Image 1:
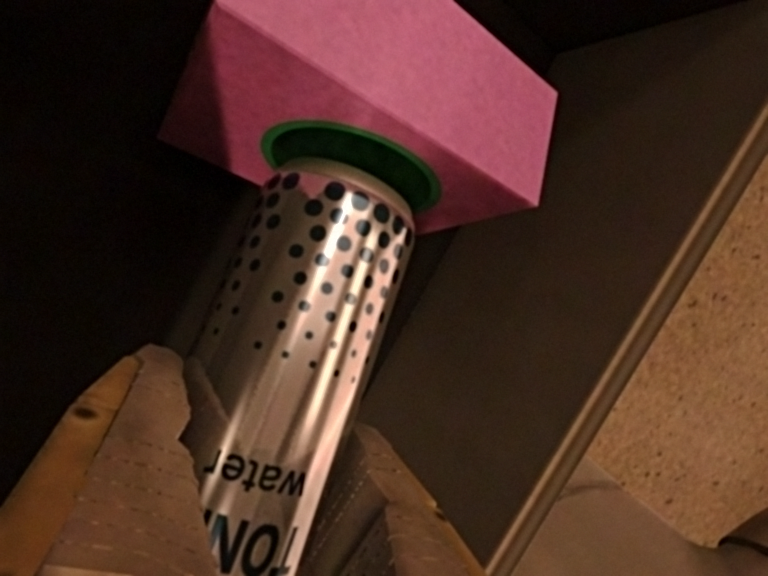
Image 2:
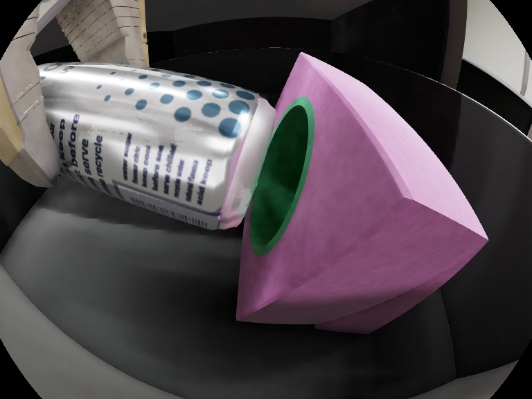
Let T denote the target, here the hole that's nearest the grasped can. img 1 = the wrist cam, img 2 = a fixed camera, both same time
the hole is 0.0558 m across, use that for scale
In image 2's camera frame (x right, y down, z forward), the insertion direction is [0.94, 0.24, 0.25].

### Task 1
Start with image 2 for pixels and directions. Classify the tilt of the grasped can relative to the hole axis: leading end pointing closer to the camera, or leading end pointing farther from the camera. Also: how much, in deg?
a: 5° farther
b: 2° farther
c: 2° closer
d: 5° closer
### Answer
d

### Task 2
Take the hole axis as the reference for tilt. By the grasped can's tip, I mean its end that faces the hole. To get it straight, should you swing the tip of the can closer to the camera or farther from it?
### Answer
farther
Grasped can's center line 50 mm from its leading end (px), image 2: [137, 133]
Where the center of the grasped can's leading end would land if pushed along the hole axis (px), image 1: [353, 176]
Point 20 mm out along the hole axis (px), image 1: [336, 230]
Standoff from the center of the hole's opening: 7.4 mm
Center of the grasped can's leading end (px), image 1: [347, 195]
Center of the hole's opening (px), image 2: [273, 174]
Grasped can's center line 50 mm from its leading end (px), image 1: [293, 335]
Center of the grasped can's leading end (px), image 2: [255, 168]
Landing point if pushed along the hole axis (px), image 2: [274, 173]
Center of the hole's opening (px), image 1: [351, 176]

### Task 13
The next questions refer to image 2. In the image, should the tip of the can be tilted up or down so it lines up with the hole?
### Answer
up

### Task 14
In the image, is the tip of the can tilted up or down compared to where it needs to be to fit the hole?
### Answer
down
